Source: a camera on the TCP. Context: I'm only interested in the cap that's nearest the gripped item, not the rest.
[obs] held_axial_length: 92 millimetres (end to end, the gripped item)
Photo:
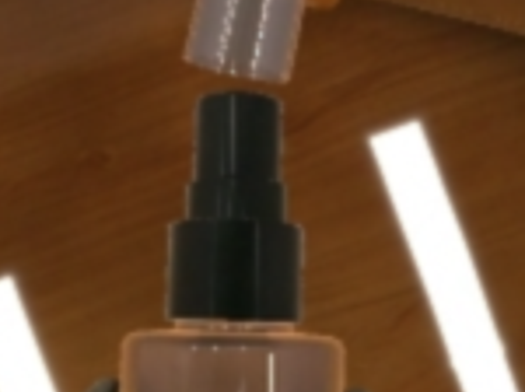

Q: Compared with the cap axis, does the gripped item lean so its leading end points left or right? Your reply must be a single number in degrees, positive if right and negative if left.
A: -10

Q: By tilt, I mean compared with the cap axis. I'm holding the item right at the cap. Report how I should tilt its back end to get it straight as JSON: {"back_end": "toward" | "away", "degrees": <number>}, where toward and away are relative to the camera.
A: {"back_end": "away", "degrees": 10}

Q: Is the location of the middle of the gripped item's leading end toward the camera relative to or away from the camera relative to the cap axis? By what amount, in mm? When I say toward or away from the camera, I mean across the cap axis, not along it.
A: Hard to tell from this view: somewhere between 16.0 mm toward and 5.0 mm away. I'd look again from closer, or from another side.
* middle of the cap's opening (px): (236,69)
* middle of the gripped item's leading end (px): (238,101)
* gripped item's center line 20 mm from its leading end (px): (236,216)
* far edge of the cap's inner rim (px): (235,75)
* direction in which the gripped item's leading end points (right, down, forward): [0.03, -0.99, 0.11]
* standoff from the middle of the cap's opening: 6.2 mm
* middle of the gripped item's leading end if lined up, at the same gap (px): (229,102)
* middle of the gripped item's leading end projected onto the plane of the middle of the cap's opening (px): (246,65)
